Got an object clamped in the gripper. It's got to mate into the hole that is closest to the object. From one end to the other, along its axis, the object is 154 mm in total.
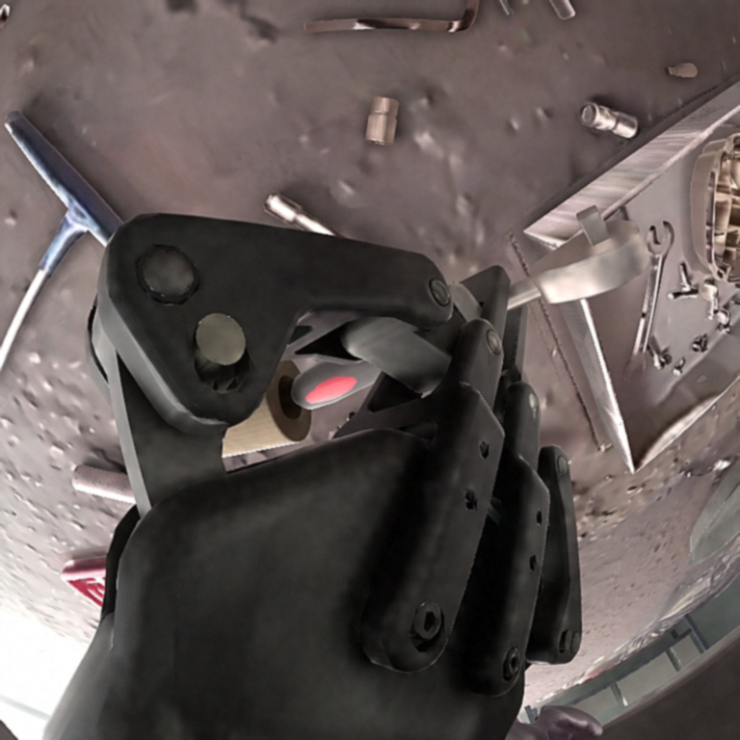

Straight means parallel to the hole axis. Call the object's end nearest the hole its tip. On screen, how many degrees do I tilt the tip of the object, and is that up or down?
6°, up
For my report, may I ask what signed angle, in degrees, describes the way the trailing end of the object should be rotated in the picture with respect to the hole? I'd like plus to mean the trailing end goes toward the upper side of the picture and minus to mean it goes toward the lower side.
-6°
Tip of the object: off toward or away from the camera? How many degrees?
Away, 27°
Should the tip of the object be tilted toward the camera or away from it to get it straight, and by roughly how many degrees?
Toward the camera, 27°
